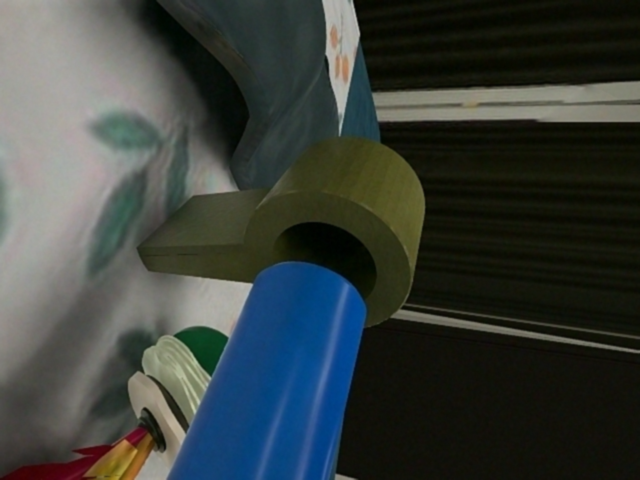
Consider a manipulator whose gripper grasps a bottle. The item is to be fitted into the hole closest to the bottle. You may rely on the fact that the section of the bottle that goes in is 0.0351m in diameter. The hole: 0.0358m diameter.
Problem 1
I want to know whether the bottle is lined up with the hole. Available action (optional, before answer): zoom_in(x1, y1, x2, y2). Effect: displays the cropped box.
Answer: zoom_in(100, 120, 460, 480)
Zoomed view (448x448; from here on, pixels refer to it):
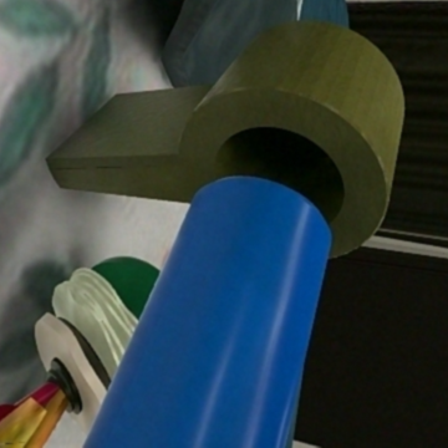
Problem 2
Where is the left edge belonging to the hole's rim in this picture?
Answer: (215,155)
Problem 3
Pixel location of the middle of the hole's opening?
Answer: (277,184)
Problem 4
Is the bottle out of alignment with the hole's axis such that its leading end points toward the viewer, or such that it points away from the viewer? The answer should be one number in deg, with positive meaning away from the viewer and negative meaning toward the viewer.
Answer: -12
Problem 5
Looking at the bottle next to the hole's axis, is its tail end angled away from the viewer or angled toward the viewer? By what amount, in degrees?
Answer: 12 deg away
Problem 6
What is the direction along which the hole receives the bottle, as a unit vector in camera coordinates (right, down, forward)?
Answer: [0.29, -0.57, 0.77]
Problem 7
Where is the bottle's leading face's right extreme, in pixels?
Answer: (326,239)
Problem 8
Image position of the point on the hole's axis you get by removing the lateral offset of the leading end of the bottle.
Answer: (263,214)
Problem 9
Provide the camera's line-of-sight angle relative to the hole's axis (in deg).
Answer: 43
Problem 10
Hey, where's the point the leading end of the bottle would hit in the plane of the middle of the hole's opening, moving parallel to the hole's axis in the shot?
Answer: (277,185)
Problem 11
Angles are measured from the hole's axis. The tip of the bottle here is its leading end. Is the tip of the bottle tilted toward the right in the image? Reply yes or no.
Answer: no
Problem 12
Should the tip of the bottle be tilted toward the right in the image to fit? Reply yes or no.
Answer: yes
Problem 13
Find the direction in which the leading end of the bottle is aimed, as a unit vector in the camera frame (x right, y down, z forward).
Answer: [0.26, -0.74, 0.62]
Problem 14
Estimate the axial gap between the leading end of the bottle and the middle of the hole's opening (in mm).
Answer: 12.1
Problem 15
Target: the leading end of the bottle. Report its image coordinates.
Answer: (263,216)
